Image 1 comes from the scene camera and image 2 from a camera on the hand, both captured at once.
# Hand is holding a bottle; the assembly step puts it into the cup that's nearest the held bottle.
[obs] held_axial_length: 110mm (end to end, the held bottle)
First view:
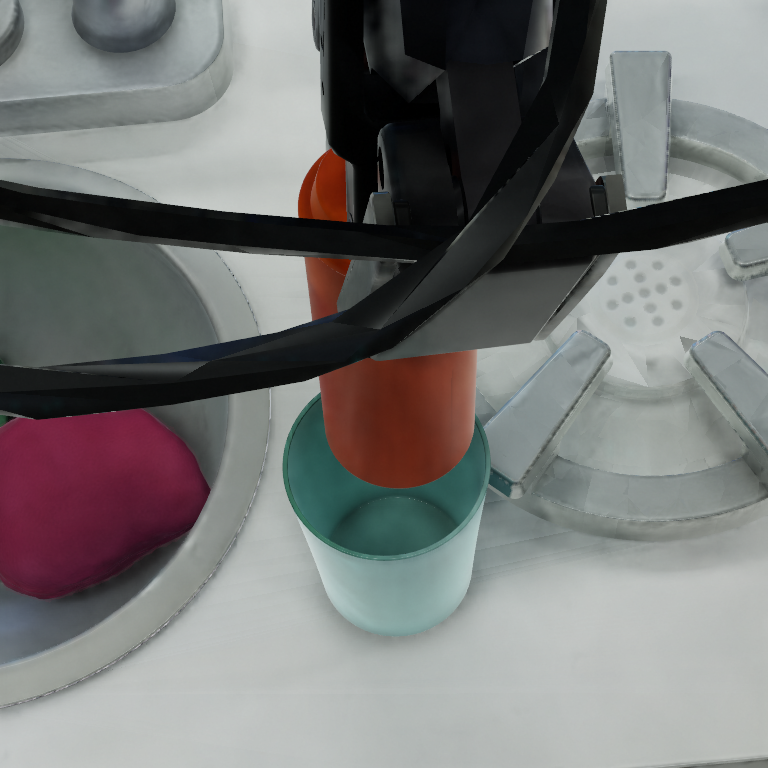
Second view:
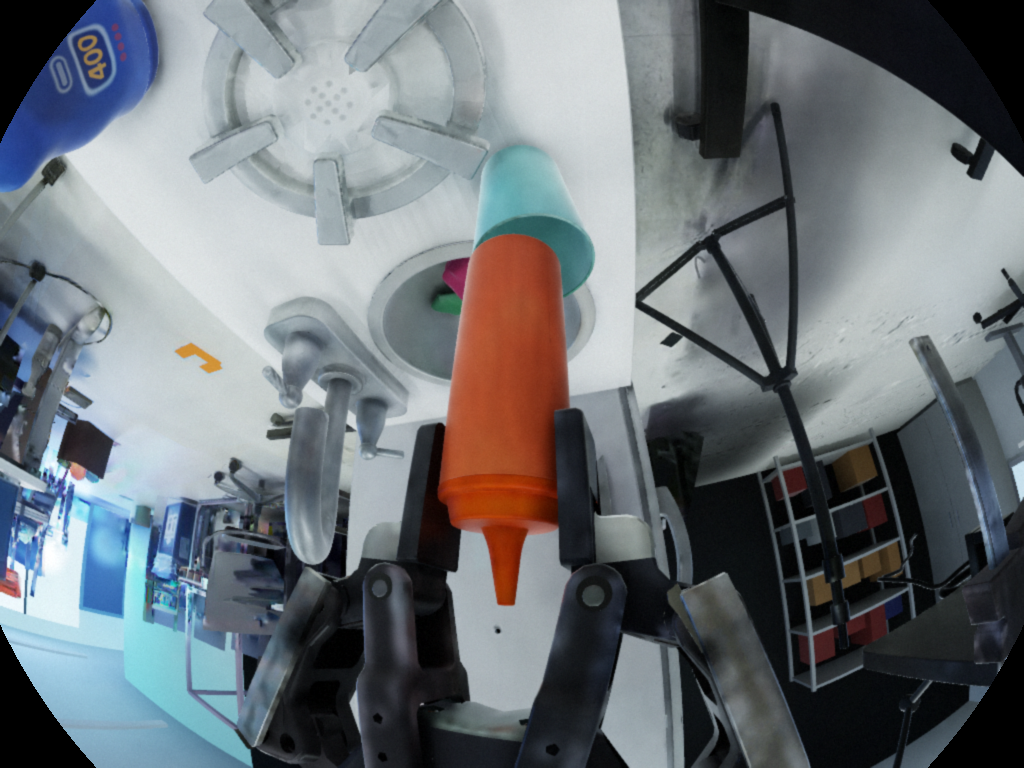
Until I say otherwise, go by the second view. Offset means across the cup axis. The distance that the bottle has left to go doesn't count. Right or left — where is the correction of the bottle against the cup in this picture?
Right
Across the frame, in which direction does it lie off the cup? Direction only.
left
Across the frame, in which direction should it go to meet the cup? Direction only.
right
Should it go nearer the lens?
No
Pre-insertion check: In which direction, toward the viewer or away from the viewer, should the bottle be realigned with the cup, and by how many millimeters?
Away from the viewer, 2.9 mm
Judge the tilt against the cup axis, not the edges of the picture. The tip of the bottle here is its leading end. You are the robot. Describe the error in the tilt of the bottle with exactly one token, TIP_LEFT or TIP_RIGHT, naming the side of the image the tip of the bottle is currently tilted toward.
TIP_RIGHT
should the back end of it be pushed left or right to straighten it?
right
